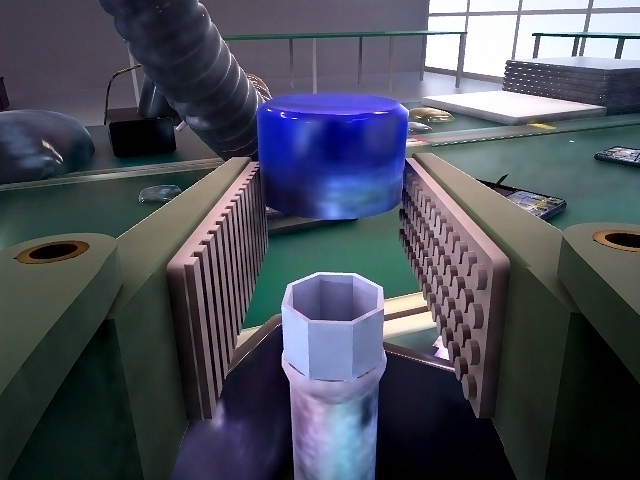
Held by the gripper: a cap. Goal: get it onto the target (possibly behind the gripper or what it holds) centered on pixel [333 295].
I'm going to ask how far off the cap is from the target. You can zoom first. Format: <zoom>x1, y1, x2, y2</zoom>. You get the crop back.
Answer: <zoom>180, 100, 520, 440</zoom>
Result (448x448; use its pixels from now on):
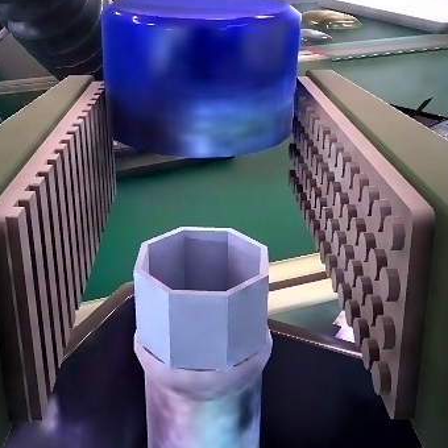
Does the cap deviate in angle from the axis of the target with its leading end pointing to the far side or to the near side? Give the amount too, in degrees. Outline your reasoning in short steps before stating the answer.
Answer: If it were straight, the cap would be seen about 71° from end-on
It's seen about 71° from end-on
Its back end leans 71 - 71 = 0°
Answer: 0 degrees
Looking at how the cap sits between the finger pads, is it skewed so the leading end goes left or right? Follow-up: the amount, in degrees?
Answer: left, 2 degrees
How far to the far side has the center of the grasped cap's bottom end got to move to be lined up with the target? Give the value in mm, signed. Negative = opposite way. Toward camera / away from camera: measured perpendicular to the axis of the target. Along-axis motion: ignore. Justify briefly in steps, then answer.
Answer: Leading end at (199, 123), target at (202, 258)
Gap along the axis ≈ 29.8 mm
Pushed straight on, it lands at (199, 262)
Its miss has a component of 4.6 px to the near side
Scale that way ≈ 2.52 px/mm
Offset = 4.6 / 2.52 = 1.8 mm
Answer: 1.8
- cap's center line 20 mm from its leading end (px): (200, 13)
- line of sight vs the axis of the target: 59 degrees
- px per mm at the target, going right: 4.9
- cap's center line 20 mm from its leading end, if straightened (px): (198, 13)
